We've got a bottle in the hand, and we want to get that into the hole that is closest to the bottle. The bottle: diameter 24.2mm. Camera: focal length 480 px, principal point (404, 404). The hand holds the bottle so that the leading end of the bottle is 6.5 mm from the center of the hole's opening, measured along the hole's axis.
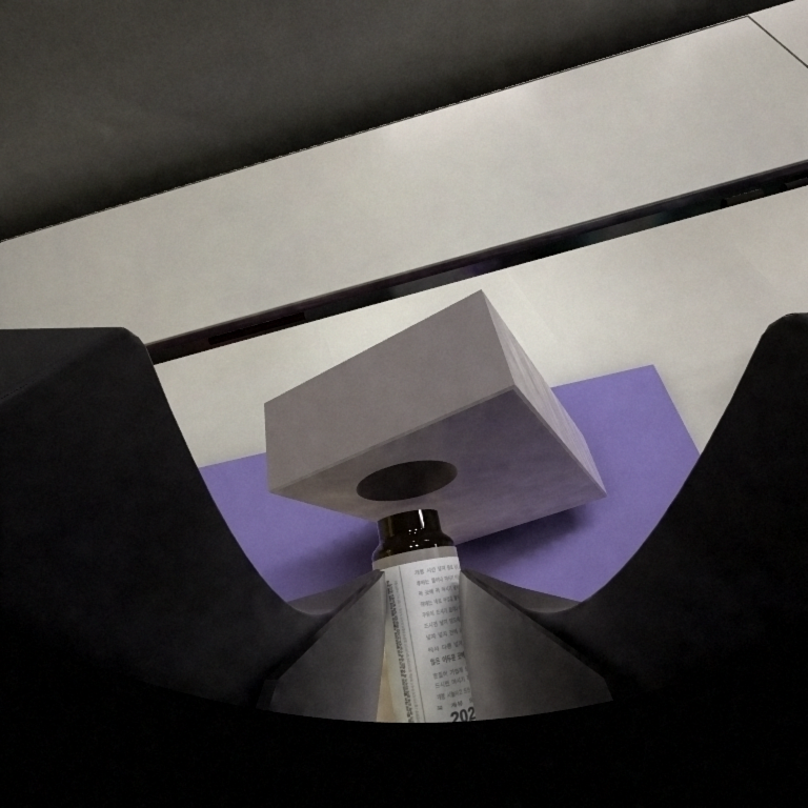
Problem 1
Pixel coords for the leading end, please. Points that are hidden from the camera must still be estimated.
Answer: (407, 517)

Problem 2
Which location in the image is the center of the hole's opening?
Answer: (407, 482)

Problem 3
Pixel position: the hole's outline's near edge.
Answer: (403, 462)

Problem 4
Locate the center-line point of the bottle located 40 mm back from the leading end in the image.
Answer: (434, 670)

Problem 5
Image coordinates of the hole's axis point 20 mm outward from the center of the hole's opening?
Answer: (421, 554)

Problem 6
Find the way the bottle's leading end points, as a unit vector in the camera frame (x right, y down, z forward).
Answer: [-0.18, -0.90, 0.40]

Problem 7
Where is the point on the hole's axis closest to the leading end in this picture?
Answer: (411, 504)

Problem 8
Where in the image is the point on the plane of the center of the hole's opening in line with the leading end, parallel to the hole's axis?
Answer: (403, 496)

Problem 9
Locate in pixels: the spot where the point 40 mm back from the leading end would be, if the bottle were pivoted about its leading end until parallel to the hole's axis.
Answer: (436, 670)

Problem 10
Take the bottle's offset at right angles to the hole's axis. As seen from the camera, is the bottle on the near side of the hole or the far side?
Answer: far

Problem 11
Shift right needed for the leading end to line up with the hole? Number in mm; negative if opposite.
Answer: 1.9

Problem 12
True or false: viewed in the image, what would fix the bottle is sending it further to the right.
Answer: True

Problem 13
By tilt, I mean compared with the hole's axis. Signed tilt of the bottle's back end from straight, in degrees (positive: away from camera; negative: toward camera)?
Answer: +6°

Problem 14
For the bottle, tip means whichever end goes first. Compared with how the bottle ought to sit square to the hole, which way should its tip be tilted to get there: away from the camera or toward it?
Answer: Away from the camera

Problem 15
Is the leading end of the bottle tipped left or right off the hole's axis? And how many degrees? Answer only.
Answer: right, 1°

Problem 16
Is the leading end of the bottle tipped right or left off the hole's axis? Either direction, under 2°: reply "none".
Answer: none
